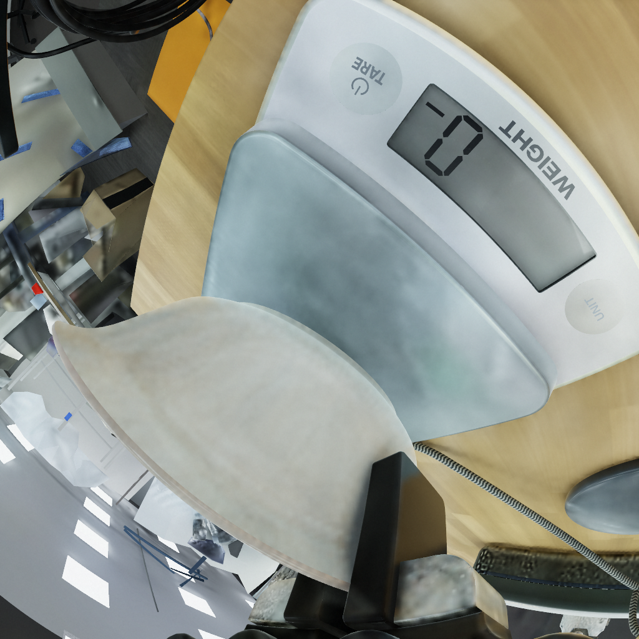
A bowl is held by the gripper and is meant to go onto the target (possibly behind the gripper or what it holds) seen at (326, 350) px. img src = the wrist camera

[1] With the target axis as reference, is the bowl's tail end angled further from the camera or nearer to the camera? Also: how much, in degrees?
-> Further, 7.4°

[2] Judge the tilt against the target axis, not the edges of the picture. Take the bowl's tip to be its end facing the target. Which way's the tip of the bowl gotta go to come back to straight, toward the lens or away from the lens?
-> Away

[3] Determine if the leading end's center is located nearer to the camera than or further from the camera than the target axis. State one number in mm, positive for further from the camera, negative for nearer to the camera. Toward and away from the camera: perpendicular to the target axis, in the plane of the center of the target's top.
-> -9.4

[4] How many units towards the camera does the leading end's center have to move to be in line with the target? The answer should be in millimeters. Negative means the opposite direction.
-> -9.4

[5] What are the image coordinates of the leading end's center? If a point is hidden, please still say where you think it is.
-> x=304, y=376

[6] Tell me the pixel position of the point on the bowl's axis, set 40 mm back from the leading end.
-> x=245, y=457

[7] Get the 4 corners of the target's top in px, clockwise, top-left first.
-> x=239, y=110, x=566, y=406, x=363, y=451, x=197, y=314

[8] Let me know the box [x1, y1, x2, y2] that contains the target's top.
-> [197, 110, 566, 451]

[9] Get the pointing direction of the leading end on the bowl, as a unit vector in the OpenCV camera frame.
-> [0.54, -0.70, 0.46]

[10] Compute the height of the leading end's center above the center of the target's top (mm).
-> 21.9 mm

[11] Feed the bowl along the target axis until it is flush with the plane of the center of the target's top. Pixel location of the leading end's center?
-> x=331, y=340

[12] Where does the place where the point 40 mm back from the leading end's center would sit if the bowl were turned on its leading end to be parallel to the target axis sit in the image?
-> x=245, y=456
